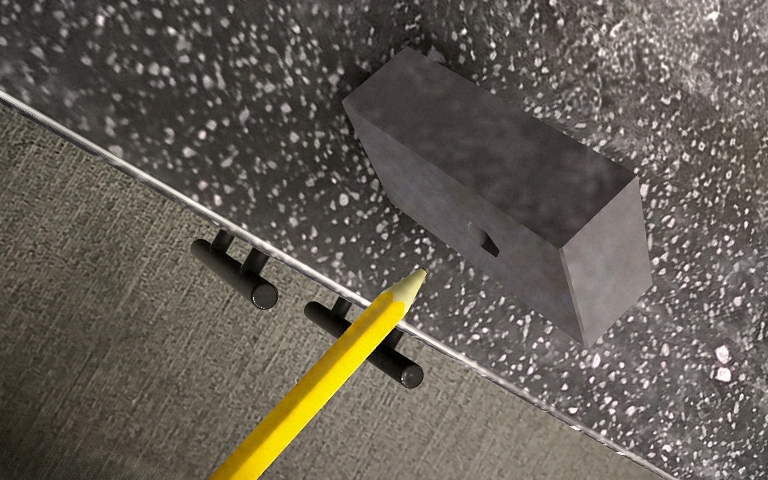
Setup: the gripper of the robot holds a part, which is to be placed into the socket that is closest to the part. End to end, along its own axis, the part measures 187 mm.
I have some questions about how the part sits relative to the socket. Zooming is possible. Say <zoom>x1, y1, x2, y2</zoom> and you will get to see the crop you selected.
<zoom>290, 180, 570, 460</zoom>
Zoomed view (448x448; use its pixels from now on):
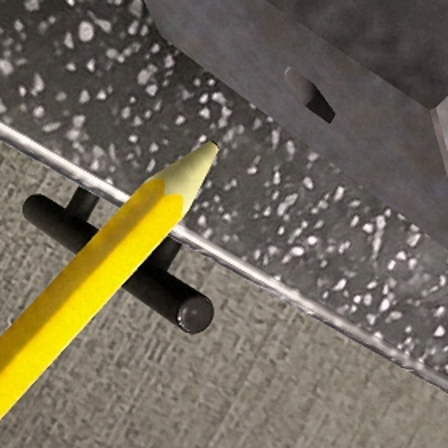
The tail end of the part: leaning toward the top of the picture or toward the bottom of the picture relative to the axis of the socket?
down
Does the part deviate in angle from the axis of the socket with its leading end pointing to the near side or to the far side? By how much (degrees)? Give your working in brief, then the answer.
If it were straight, the part would be seen about 78° from end-on
It's seen about 68° from end-on
Its tail end leans 78 - 68 = 10° to the near side, so its leading end points to the far side
So: far side, 10 degrees
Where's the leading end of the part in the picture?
[215, 144]
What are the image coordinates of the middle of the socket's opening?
[309, 95]
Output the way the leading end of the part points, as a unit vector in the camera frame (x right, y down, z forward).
[0.64, -0.67, 0.37]
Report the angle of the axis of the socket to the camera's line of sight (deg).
73 degrees
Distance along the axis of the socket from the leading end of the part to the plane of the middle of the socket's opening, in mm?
14.8 mm
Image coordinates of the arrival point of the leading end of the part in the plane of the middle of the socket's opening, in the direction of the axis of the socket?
[290, 74]
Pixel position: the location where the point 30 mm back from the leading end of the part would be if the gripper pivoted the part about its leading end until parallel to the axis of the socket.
[53, 293]
